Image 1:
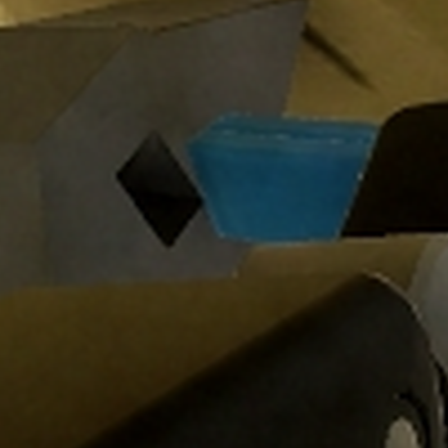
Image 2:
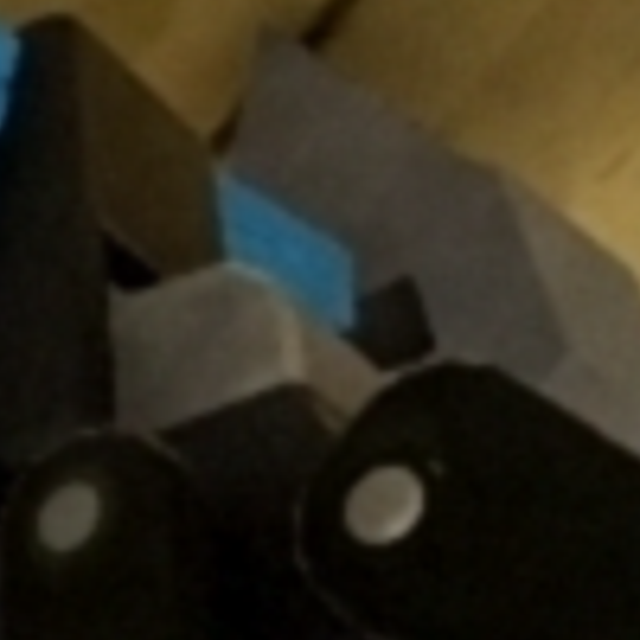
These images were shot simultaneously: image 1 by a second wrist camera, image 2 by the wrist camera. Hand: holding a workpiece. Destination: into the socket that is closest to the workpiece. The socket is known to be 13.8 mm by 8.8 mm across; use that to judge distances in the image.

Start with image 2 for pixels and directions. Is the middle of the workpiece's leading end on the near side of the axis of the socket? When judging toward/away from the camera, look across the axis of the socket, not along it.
no
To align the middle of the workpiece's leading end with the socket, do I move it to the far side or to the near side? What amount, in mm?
2.7 mm to the near side
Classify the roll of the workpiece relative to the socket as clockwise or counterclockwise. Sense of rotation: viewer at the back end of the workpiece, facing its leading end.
clockwise
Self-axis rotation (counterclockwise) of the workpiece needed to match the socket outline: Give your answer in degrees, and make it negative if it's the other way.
+14
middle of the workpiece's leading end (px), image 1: (219, 173)
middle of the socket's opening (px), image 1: (161, 189)
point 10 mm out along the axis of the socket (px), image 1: (216, 195)
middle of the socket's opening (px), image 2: (363, 340)
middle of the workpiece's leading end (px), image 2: (291, 304)
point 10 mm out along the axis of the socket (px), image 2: (315, 315)
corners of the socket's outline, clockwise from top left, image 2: (291, 330), (411, 271), (438, 349), (313, 408)
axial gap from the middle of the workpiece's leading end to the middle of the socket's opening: 10.3 mm
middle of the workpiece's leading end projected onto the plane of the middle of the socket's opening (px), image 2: (341, 330)
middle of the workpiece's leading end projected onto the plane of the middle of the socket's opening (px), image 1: (163, 167)
